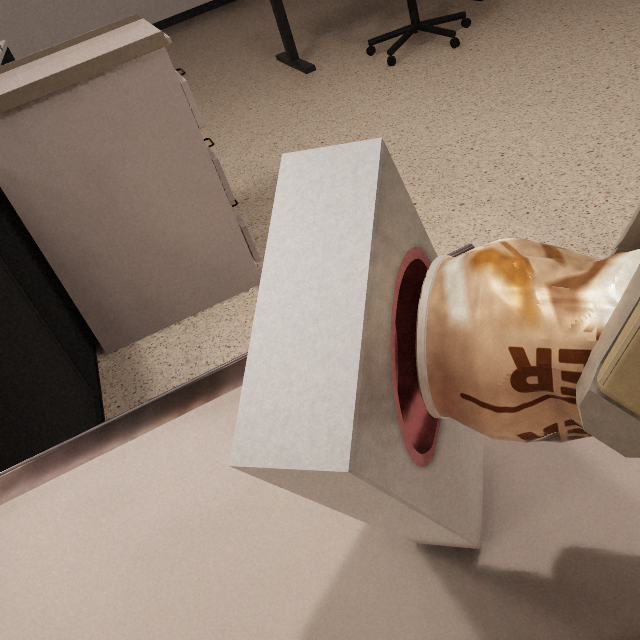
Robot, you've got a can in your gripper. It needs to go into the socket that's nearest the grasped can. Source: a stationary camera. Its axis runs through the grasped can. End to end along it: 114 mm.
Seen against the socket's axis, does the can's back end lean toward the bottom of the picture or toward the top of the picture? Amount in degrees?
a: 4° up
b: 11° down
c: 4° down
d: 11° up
c
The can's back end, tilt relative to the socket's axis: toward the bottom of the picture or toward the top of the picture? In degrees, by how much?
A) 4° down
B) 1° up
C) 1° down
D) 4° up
A
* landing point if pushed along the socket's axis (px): (425, 337)
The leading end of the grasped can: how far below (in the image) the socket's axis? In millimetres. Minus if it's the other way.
-6.1
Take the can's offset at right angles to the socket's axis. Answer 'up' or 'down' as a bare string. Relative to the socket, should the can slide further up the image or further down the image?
down
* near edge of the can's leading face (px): (415, 335)
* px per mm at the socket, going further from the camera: 0.7
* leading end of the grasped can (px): (440, 336)
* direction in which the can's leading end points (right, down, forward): [-0.90, -0.02, 0.44]
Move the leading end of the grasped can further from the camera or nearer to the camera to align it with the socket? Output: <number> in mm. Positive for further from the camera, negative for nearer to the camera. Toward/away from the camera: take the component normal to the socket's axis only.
-5.0
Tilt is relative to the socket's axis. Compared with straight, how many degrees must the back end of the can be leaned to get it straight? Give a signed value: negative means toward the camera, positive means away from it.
+3°
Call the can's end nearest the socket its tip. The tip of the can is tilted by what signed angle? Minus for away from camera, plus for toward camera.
-3°
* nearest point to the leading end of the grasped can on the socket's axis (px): (437, 354)
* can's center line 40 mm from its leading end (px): (565, 341)
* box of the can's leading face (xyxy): [415, 255, 460, 417]
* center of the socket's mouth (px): (422, 355)
